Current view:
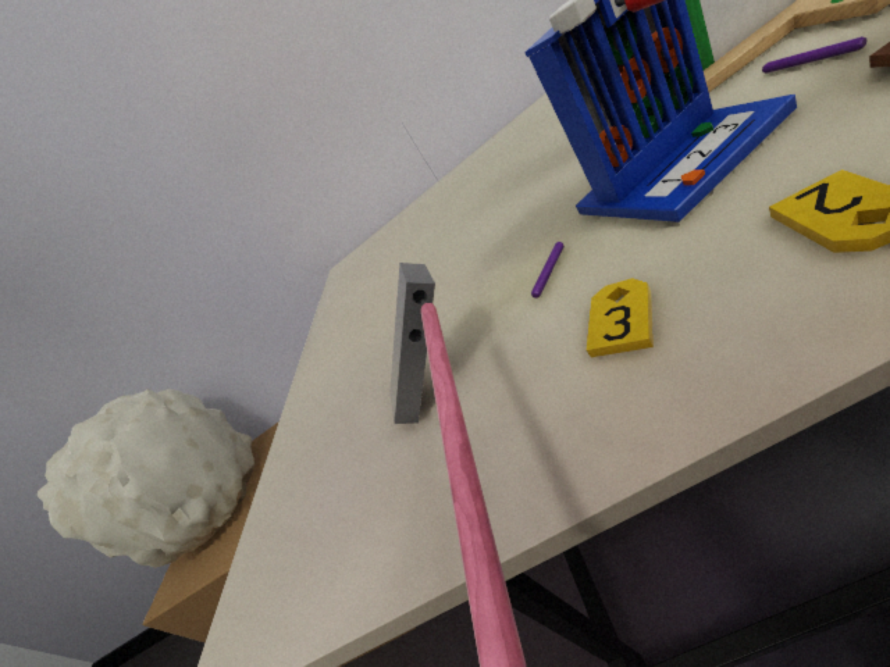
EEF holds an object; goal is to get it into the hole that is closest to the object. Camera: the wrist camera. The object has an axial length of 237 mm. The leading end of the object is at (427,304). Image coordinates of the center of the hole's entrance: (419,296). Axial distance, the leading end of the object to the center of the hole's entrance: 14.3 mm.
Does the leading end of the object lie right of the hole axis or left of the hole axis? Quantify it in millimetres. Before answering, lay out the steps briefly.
Leading end at (427,304), hole at (419,296)
Gap along the axis ≈ 14.3 mm
Pushed straight in, it lands at (423,296)
Its miss has a component of 3.9 px right
Scale that way ≈ 1.5 px/mm
Offset = 3.9 / 1.5 = 2.6 mm
Answer: 2.6 mm right
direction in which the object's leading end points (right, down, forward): [-0.13, -0.48, 0.87]
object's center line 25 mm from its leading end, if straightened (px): (434,322)
